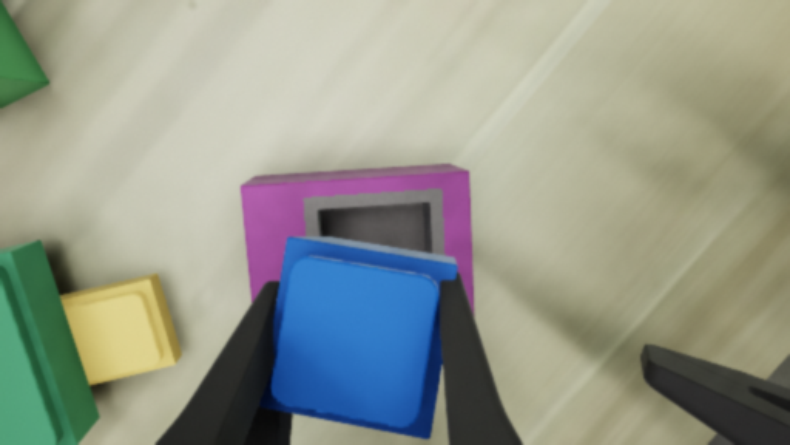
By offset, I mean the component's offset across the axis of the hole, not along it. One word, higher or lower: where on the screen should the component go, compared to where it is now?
higher
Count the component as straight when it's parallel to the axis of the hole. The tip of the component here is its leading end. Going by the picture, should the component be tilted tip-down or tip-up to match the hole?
tip-up
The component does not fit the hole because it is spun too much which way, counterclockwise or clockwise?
clockwise
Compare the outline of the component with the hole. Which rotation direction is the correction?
Counterclockwise
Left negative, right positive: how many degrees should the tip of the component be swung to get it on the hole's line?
-10.1°
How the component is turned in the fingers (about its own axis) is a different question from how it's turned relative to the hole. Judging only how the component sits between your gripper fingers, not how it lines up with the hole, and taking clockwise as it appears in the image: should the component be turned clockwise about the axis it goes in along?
No
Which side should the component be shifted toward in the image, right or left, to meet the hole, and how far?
Right, 2 mm
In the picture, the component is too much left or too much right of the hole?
Too much left
